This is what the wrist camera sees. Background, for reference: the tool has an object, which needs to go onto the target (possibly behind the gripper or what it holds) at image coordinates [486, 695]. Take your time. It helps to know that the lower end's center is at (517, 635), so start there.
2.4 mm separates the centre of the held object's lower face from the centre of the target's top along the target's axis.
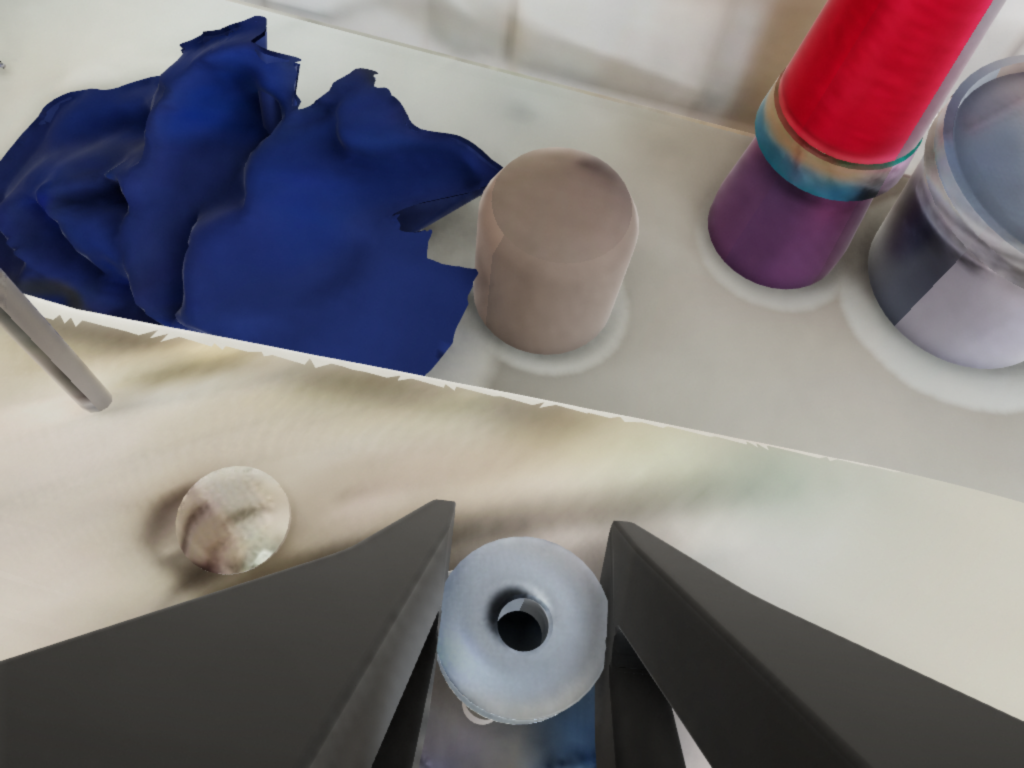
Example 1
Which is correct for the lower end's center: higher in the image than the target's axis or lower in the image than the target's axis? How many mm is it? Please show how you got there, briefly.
Lower end at (517, 635), target at (486, 695)
Gap along the axis ≈ 2.4 mm
Pushed straight on, it lands at (516, 638)
Its miss has a component of 57.8 px toward the top of the picture
Scale that way ≈ 8.27 px/mm
Offset = 57.8 / 8.27 = 7.0 mm
Answer: higher, 7.0 mm
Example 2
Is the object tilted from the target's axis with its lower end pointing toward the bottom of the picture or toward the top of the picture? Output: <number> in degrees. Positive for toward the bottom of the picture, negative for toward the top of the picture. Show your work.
Lower end at (517, 635)
10 mm back along its center line: (524, 622)
If it were straight, that would be at (524, 622)
The difference has a component of 0.7 px toward the top of the picture
At about 8.91 px/mm, that's 0.7 / 8.91 = 0.1 mm
Its top leans asin(0.1 / 10) = 1° that way, so its lower end points toward the bottom of the picture
Answer: 1
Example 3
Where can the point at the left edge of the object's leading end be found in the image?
(434, 634)
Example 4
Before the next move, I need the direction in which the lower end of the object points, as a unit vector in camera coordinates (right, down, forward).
[-0.07, 0.42, 0.90]
